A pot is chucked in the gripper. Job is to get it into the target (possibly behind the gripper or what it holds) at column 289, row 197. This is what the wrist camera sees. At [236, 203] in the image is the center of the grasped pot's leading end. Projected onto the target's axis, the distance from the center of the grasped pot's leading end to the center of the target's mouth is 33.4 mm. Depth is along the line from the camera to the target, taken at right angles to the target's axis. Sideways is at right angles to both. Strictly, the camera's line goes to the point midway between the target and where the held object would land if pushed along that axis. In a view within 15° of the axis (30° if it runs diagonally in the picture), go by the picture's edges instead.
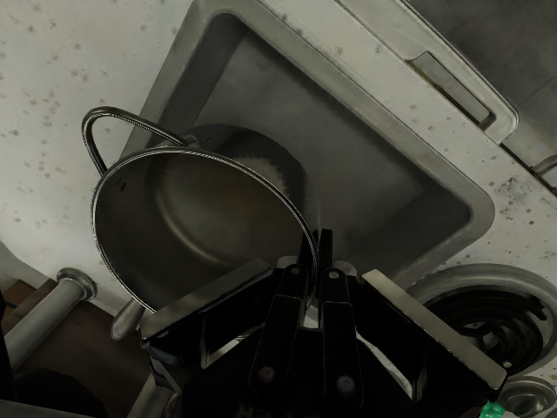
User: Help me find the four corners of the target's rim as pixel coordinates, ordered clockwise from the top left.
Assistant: [218, 1], [479, 216], [334, 321], [127, 180]

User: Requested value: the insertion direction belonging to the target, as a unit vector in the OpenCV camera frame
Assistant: [0.19, -0.50, 0.84]

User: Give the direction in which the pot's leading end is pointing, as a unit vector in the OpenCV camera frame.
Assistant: [0.21, -0.51, 0.84]

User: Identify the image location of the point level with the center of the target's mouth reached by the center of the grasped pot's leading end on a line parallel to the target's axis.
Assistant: [248, 182]

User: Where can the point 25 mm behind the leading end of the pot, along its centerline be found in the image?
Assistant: [224, 223]

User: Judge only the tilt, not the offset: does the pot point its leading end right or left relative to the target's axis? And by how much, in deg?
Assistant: 1 deg right
